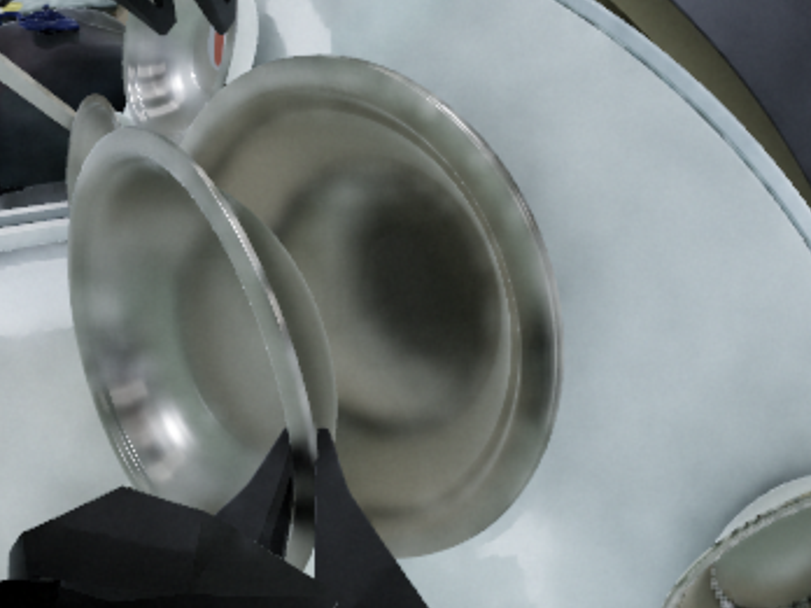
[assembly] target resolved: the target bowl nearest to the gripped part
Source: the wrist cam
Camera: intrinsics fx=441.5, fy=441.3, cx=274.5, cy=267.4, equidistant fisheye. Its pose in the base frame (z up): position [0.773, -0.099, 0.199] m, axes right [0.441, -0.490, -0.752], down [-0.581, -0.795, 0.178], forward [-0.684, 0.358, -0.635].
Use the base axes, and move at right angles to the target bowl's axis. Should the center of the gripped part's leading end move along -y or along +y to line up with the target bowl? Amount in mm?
-y, 11.5 mm

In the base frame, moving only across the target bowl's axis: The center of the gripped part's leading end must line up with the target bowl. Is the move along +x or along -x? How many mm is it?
+x, 27.7 mm

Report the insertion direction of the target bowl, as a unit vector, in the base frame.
[0.00, 0.00, -1.00]

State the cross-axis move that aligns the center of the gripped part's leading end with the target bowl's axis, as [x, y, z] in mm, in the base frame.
[27.7, -11.5, 0.0]

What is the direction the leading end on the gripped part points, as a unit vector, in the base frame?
[-0.01, 0.00, -1.00]

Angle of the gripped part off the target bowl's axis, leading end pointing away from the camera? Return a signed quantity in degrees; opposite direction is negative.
1

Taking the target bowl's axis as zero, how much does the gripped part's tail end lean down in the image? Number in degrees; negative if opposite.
0

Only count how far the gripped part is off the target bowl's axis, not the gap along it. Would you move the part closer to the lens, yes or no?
Yes

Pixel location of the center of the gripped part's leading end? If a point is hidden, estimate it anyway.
(239, 345)

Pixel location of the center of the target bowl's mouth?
(284, 336)

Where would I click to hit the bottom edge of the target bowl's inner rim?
(361, 543)

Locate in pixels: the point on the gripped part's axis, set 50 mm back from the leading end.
(153, 374)

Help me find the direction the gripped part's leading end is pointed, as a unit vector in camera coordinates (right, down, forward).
[0.75, -0.17, 0.64]

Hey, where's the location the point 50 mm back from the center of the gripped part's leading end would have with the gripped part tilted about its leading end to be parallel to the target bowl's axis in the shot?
(153, 375)

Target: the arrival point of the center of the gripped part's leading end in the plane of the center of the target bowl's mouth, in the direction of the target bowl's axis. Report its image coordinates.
(249, 342)
